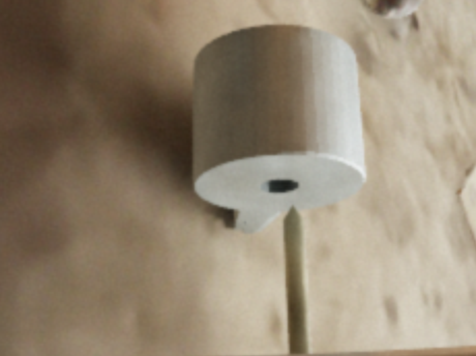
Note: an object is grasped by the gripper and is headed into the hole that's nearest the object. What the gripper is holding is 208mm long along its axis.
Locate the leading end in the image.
(292, 204)
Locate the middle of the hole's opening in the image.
(279, 186)
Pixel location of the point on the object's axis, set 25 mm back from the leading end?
(299, 342)
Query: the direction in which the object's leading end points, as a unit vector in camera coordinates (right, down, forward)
[-0.05, -0.96, 0.29]
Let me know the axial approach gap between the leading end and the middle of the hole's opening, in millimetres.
3.6 mm
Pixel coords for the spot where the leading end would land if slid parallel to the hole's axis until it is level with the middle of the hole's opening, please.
(292, 186)
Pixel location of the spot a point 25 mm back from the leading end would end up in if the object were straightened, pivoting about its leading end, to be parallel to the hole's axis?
(299, 342)
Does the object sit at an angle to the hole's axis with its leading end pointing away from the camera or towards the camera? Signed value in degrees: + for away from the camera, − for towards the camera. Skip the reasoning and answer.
1
